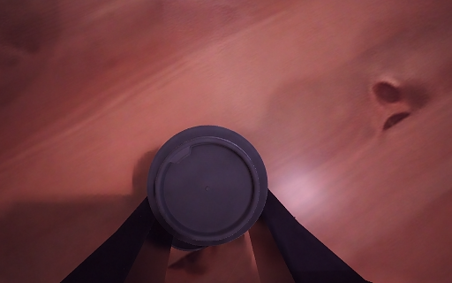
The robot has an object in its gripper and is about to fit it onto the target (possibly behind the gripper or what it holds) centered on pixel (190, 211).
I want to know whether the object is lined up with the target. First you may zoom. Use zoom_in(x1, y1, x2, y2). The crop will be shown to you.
zoom_in(90, 53, 320, 283)
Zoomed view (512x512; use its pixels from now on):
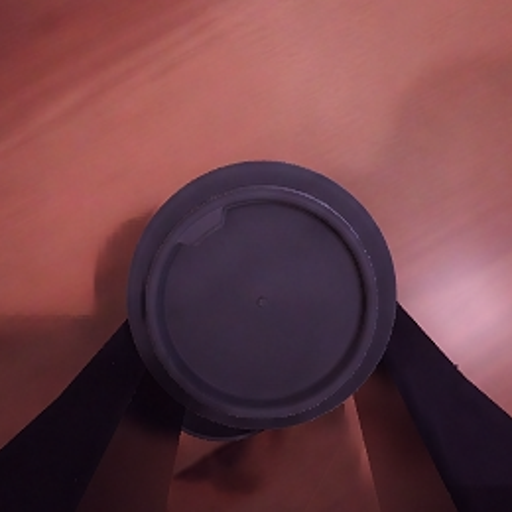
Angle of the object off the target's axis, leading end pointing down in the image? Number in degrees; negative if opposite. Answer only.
-11
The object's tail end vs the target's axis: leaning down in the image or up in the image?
down
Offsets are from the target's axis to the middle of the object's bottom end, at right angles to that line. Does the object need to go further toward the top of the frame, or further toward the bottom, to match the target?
Further toward the bottom
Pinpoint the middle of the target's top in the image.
[224, 353]
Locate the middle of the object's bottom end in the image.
[263, 292]
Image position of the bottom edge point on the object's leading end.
[262, 423]
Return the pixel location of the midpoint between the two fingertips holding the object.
[267, 281]
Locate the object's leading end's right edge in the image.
[394, 292]
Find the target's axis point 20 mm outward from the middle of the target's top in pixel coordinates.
[214, 366]
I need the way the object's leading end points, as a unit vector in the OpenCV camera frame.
[-0.05, -0.04, 1.00]
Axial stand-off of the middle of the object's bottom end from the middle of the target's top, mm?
Hard to tell when looking along the axis: probably 23 to 36 mm. A look from the side would settle it.
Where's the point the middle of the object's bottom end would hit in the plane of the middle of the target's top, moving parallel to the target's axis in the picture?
[266, 292]
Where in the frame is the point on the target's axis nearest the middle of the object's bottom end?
[207, 374]
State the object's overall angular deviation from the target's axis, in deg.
11 deg
